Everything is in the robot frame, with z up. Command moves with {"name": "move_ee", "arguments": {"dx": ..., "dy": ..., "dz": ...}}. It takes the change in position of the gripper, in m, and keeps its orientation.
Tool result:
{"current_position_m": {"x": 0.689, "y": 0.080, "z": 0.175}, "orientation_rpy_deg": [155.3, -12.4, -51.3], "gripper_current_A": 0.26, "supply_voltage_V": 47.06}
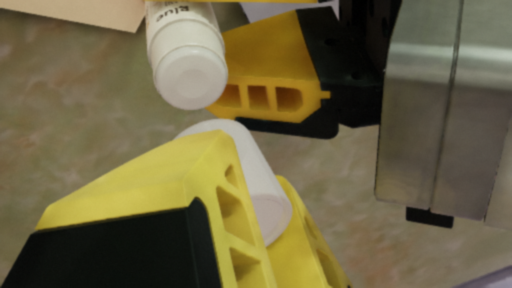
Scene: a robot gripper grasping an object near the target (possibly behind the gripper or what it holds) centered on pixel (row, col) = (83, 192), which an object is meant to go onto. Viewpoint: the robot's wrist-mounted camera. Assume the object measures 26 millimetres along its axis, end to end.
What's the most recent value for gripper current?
0.26 A
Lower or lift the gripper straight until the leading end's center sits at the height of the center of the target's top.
{"name": "move_ee", "arguments": {"dx": 0.000, "dy": 0.000, "dz": -0.022}}
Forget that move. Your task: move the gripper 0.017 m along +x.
{"name": "move_ee", "arguments": {"dx": 0.017, "dy": 0.000, "dz": 0.000}}
